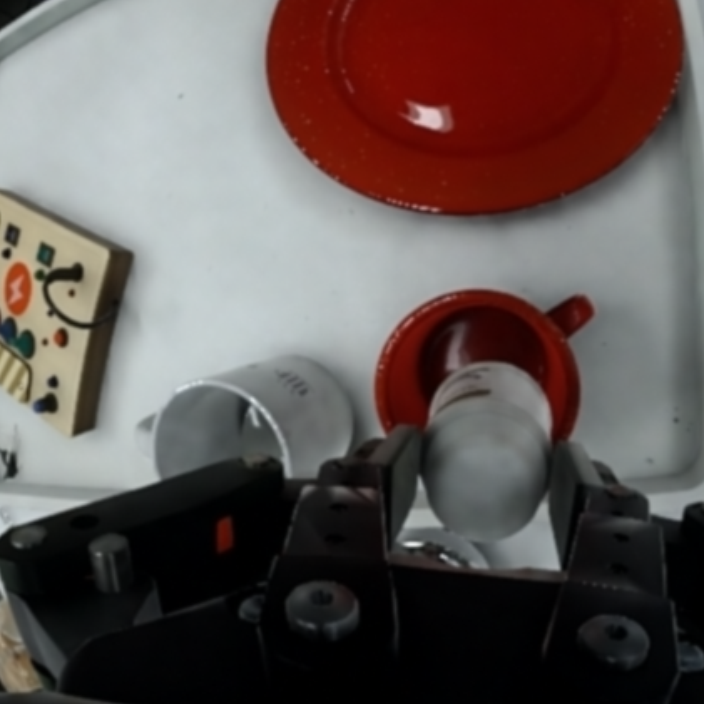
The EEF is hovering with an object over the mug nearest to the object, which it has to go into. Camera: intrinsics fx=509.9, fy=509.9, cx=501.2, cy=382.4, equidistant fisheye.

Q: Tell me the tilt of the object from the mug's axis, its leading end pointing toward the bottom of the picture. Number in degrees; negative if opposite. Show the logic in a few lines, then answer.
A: Leading end at (490, 421)
50 mm back along its center line: (486, 467)
If it were straight, that would be at (486, 461)
The difference has a component of 5.5 px toward the bottom of the picture
At about 3.41 px/mm, that's 5.5 / 3.41 = 1.6 mm
Its tail end leans asin(1.6 / 50) = 2° that way, so its leading end points toward the top of the picture
Answer: -2
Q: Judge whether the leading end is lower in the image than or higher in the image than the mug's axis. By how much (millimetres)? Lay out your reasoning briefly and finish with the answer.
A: Leading end at (490, 421), mug at (476, 395)
Gap along the axis ≈ 32.0 mm
Pushed straight in, it lands at (491, 404)
Its miss has a component of 9.0 px toward the bottom of the picture
Scale that way ≈ 2.27 px/mm
Offset = 9.0 / 2.27 = 4.0 mm
Answer: 4.0 mm lower
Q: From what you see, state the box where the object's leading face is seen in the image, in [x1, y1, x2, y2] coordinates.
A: [430, 361, 550, 477]
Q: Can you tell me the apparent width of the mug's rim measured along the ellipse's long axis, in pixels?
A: 188
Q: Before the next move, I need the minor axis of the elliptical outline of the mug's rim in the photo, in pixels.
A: 183
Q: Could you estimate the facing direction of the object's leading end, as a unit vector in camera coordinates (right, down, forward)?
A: [0.00, -0.18, 0.98]
